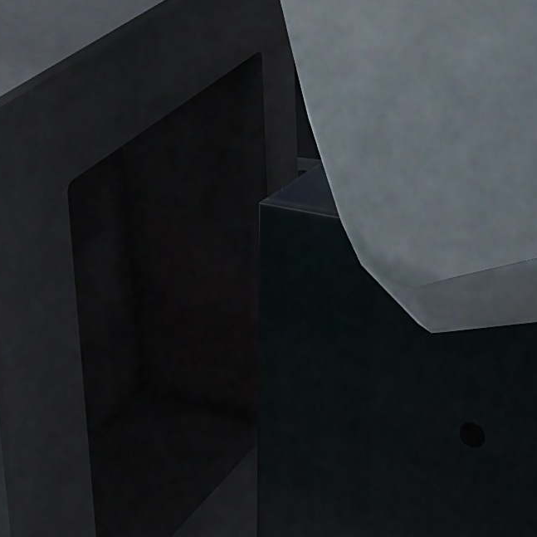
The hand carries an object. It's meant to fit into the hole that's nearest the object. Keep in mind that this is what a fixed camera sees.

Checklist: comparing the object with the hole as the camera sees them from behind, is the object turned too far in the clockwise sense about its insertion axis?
Yes
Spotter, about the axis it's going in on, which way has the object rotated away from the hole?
Clockwise
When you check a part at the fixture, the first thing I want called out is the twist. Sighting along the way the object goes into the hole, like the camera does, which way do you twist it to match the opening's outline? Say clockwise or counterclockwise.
counterclockwise
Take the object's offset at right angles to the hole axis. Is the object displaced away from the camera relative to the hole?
Yes
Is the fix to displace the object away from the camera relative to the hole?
No
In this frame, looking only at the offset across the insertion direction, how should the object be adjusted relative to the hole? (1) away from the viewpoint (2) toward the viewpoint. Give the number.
2
